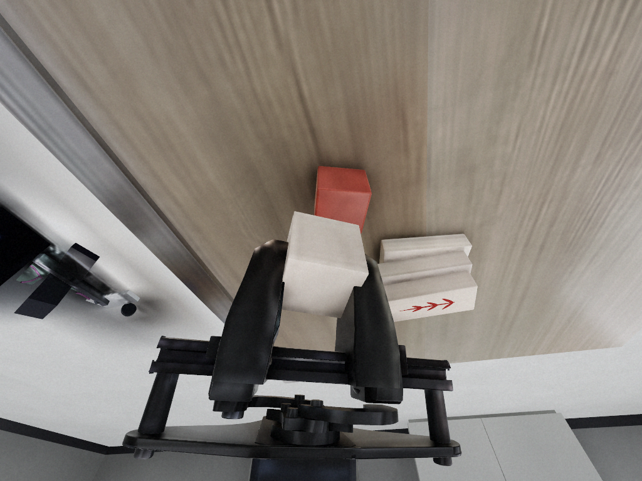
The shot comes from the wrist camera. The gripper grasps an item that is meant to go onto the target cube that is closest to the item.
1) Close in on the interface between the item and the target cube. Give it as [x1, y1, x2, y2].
[240, 150, 420, 330]
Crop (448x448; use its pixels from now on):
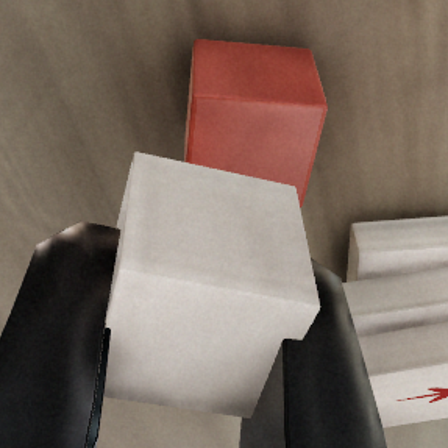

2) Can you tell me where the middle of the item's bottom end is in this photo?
(195, 230)

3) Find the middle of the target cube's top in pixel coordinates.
(251, 156)

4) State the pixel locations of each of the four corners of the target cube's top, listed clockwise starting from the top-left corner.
(191, 94), (329, 106), (303, 210), (181, 201)

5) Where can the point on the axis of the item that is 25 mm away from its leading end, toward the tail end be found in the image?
(196, 336)

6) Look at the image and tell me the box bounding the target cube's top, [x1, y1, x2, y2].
[181, 94, 329, 210]

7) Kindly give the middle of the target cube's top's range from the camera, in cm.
14.2 cm

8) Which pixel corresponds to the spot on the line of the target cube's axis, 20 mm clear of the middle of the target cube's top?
(257, 214)

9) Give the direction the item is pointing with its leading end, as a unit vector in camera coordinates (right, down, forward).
[-0.01, -0.64, 0.77]

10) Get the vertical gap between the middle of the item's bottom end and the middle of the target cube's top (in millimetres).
30.0 mm

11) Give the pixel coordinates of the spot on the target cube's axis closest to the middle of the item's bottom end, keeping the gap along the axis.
(260, 248)

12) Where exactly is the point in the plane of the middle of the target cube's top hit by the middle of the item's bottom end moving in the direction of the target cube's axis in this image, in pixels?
(197, 139)

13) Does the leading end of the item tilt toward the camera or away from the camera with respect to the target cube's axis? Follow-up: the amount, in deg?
away, 1.0°

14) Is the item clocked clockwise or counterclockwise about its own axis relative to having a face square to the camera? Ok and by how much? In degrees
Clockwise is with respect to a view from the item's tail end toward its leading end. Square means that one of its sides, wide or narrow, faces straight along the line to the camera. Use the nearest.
clockwise, 14.9°

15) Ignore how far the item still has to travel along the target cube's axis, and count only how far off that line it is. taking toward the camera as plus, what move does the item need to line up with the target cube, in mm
-5.3 mm

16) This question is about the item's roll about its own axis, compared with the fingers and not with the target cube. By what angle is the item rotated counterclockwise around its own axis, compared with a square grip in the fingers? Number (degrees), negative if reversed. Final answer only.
-5.6

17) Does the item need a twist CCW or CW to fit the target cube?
It needs a 9.9° twist CCW.

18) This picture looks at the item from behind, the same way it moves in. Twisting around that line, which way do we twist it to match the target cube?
Counterclockwise.

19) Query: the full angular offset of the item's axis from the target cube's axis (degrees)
1.2°
